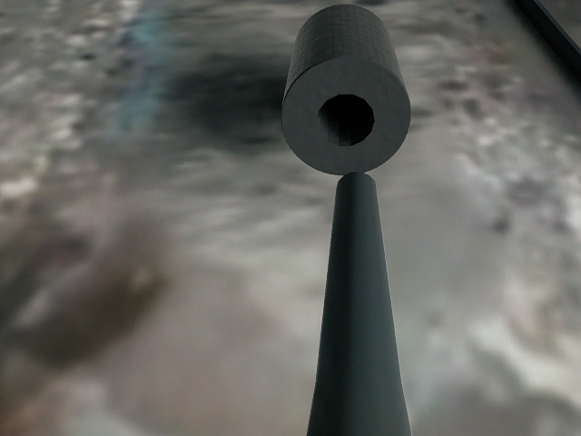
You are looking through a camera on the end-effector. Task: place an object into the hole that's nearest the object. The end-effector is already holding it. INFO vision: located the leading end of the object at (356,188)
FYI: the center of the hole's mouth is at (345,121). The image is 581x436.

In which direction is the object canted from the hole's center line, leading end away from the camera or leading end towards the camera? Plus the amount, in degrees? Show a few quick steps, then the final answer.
If it were straight, the object would be seen about 33° from end-on
It's seen about 36° from end-on
Its tail end leans 36 - 33 = 3° away from the camera, so its leading end points towards the camera
Final answer: 3° towards

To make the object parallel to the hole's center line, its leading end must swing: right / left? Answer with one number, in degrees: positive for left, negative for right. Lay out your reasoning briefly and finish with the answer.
Leading end at (356,188)
30 mm back along its center line: (357,312)
If it were straight, that would be at (364,303)
The difference has a component of 6.8 px left
At about 7.05 px/mm, that's 6.8 / 7.05 = 1.0 mm
Its tail end leans asin(1.0 / 30) = 2° that way, so its leading end points right
Final answer: +2

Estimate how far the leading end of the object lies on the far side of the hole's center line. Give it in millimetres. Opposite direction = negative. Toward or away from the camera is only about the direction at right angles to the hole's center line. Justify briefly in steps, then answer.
Leading end at (356,188), hole at (345,121)
Gap along the axis ≈ 28.4 mm
Pushed straight in, it lands at (351,122)
Its miss has a component of 1.8 px away from the camera
Scale that way ≈ 3.91 px/mm
Offset = 1.8 / 3.91 = 0.5 mm
Final answer: +0.5

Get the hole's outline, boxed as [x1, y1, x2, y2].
[316, 94, 374, 146]

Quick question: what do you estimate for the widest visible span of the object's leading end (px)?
41

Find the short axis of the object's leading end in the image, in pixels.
32

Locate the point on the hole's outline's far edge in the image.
(346,146)

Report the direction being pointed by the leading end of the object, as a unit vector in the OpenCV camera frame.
[0.09, -0.64, 0.76]

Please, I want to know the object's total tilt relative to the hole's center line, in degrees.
4
